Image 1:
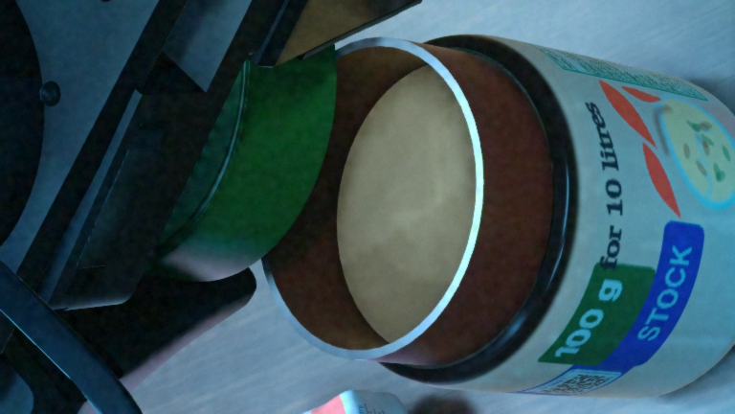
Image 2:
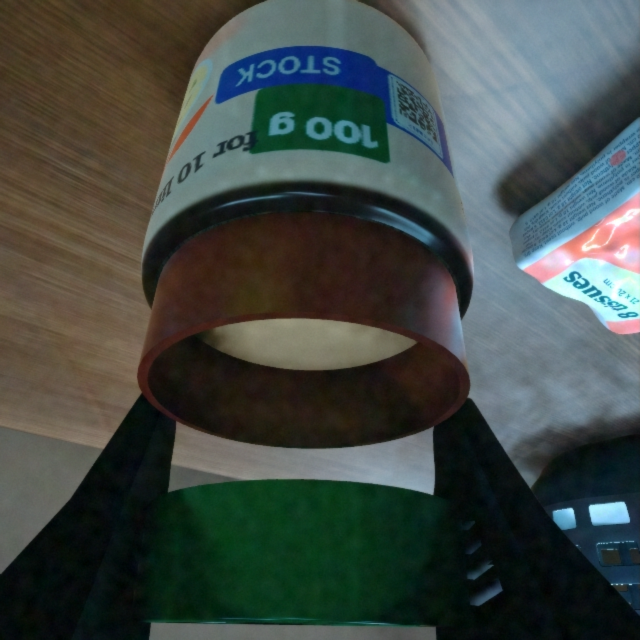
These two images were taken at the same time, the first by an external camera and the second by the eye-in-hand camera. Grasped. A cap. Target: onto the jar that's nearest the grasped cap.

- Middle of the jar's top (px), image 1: (364, 197)
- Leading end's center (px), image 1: (213, 101)
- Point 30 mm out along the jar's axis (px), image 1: (242, 180)
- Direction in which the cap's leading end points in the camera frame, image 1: [0.72, 0.10, 0.69]
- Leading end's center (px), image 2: (304, 516)
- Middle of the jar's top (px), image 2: (304, 399)
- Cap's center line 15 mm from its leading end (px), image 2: (302, 593)
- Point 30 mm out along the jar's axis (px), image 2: (298, 582)
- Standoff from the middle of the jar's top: 0.0146 m
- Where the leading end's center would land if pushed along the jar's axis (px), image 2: (306, 451)
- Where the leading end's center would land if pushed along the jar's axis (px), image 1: (271, 110)
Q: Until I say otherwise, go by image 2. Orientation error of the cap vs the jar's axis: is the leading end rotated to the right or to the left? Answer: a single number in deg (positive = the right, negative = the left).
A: 0
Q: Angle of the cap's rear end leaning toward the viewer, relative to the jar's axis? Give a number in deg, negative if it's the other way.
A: 0
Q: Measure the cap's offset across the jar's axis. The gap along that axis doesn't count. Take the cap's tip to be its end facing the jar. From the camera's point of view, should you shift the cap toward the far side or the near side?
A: The near side
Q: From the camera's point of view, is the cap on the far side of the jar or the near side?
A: The far side
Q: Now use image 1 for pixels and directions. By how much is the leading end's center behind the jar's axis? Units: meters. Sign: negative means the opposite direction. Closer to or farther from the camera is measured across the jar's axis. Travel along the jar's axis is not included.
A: 0.0290
